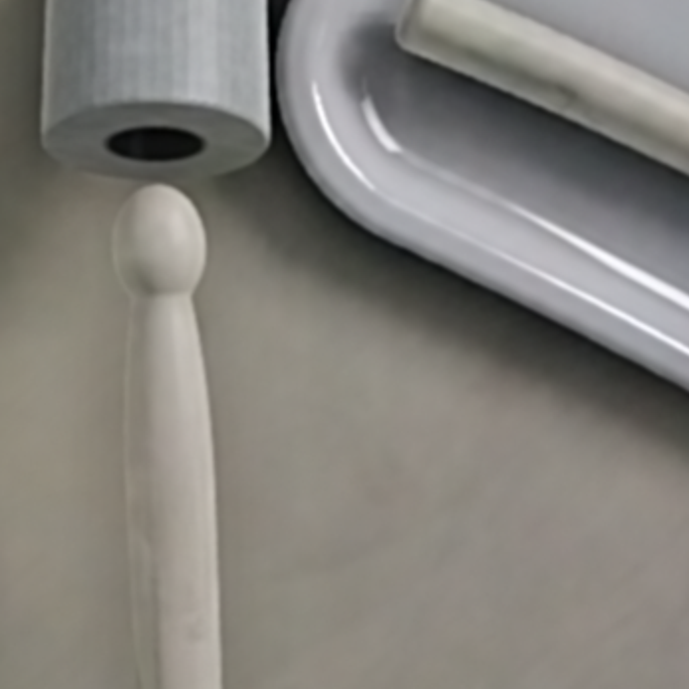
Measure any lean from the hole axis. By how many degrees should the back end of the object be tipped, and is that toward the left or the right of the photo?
3°, toward the left.
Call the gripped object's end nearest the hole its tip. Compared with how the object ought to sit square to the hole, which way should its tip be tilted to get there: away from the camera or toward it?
Away from the camera
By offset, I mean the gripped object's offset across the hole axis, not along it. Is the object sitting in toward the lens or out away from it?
in
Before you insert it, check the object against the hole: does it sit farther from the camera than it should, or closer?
Closer
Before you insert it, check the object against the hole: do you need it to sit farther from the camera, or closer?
Farther
